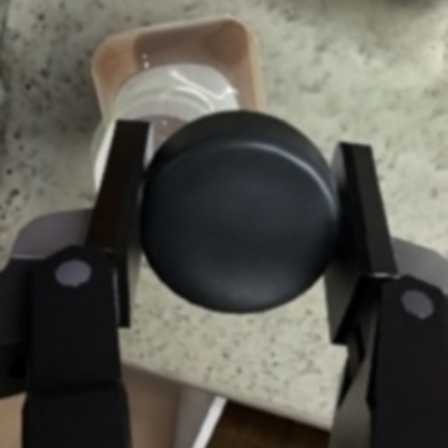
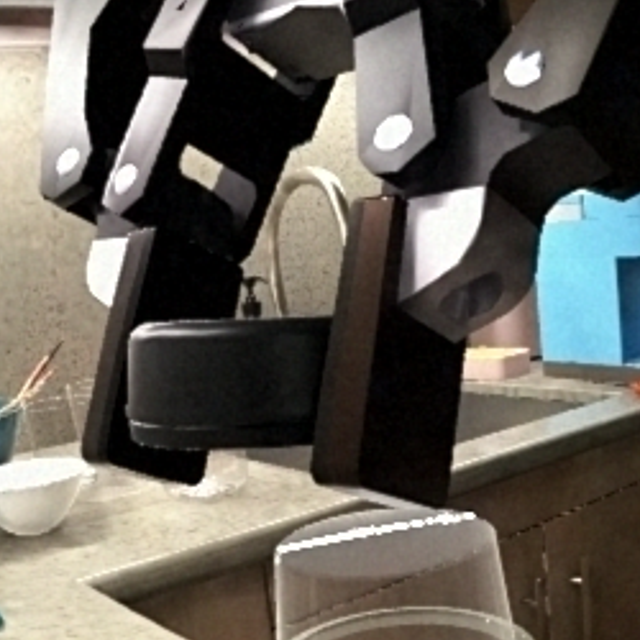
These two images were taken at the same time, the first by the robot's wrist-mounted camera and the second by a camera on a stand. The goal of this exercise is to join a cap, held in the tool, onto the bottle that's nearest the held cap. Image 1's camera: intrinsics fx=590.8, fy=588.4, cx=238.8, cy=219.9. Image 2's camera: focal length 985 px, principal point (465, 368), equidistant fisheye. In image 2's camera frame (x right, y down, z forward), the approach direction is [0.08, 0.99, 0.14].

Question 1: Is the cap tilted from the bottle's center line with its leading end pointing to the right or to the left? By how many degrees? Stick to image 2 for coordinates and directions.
left, 3 degrees

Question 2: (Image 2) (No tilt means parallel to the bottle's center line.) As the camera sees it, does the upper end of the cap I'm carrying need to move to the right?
No

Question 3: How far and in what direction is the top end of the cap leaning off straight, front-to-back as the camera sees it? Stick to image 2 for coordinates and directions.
5° away from the camera

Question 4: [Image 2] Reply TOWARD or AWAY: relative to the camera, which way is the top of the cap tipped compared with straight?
AWAY

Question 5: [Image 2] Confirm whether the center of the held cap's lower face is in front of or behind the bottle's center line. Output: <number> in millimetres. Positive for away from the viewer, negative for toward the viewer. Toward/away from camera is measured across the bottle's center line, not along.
+9.6

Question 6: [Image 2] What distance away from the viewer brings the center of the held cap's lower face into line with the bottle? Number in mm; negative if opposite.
-9.6
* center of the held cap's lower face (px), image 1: (237, 200)
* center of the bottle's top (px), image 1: (160, 180)
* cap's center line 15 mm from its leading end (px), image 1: (239, 232)
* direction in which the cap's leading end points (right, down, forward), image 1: [-0.03, -0.43, 0.90]
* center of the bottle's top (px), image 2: (385, 537)
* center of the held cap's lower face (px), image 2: (267, 432)
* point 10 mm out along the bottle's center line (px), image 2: (377, 468)
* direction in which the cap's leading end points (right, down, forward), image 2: [0.03, 1.00, 0.05]
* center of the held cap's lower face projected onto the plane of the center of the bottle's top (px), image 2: (279, 529)
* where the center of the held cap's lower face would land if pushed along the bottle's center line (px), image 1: (236, 180)

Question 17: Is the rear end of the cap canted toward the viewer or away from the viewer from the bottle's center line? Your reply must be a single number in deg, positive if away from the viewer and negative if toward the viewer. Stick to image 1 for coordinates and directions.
+6

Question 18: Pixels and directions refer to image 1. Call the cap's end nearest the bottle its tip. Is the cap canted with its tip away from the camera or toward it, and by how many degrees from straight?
Tip toward the camera, 6°
